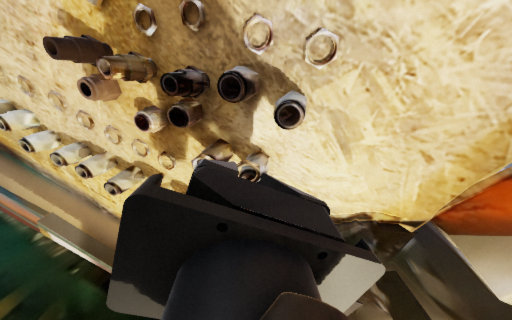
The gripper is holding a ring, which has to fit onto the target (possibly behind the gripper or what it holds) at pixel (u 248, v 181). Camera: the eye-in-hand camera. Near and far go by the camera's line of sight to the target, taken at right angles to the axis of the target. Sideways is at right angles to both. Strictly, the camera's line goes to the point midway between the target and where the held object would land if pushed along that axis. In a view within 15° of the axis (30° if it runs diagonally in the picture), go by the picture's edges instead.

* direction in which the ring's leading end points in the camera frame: [-0.01, -0.47, 0.88]
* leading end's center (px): (246, 172)
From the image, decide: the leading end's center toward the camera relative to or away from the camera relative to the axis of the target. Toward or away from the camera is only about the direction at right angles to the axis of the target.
toward
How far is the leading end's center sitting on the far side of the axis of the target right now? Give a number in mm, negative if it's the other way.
-10.7
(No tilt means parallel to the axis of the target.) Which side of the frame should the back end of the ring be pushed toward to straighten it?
Left
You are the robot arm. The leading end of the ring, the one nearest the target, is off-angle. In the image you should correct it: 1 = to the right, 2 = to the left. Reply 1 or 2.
1
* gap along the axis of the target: 3.8 mm
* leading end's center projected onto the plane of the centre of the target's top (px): (247, 170)
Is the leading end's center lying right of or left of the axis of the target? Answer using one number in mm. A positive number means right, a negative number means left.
-5.9
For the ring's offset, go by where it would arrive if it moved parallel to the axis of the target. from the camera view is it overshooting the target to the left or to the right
to the left
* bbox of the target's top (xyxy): [238, 172, 259, 190]
